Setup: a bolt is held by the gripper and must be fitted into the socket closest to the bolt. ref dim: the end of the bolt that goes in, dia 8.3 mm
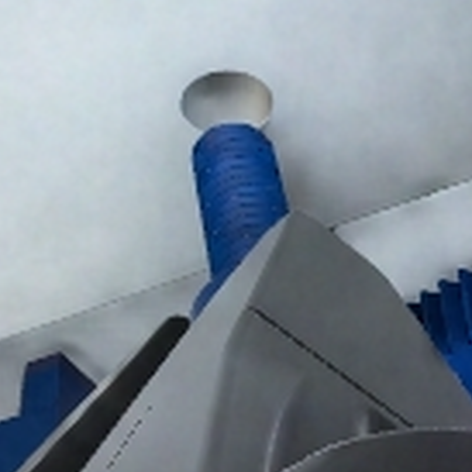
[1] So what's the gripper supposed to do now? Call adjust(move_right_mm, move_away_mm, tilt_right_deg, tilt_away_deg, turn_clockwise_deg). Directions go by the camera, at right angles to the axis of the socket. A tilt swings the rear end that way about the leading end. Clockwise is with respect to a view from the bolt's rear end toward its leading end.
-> adjust(-0.5, -3.4, -6, 5, 0)
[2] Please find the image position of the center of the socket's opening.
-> (226, 105)
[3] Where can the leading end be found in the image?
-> (232, 153)
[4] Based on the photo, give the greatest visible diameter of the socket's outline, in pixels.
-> 90 px
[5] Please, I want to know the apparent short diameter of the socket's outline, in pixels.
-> 64 px
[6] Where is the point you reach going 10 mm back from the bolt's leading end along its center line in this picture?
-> (246, 224)
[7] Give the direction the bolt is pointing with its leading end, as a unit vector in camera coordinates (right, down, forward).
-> [-0.09, -0.64, 0.76]
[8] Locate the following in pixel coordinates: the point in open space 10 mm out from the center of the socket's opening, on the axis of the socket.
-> (228, 180)
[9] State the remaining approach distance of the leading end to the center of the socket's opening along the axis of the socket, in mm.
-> 3 mm
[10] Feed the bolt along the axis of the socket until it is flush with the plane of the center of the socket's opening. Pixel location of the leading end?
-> (232, 129)
